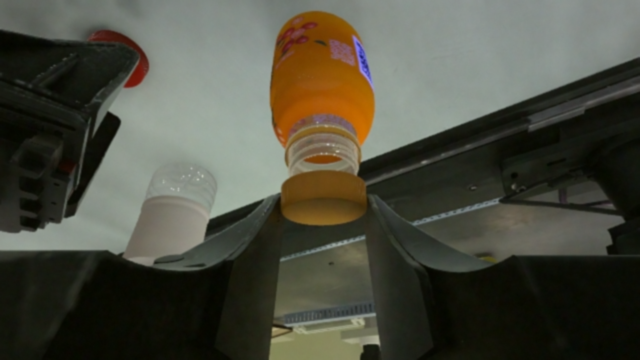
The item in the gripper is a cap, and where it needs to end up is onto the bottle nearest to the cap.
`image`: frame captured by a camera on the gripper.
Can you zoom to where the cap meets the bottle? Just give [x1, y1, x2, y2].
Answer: [270, 110, 400, 240]
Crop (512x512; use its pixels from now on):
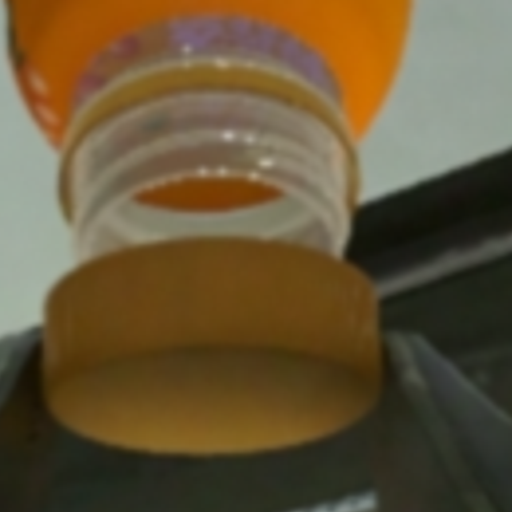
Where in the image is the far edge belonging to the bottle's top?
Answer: (212, 337)
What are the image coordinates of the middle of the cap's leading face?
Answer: (210, 312)
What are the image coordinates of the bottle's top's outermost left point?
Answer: (77, 263)
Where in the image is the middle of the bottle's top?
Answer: (210, 260)
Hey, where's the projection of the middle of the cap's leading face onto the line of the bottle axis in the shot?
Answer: (212, 322)
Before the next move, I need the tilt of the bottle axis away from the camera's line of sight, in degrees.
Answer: 52
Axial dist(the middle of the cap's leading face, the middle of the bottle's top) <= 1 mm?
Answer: No
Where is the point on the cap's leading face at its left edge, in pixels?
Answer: (44, 316)
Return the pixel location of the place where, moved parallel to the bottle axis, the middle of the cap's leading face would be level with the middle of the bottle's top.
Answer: (208, 249)
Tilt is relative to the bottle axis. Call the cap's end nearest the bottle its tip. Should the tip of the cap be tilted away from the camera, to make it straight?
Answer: Yes
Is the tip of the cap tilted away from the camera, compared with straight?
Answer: No
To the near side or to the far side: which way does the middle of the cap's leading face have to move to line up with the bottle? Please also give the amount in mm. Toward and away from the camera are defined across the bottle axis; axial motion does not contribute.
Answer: 2.2 mm to the far side
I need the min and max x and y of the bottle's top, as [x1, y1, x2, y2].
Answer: [78, 171, 343, 336]
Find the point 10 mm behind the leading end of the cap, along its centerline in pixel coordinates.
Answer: (212, 391)
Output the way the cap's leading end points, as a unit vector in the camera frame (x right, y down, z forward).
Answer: [-0.02, -0.90, 0.43]
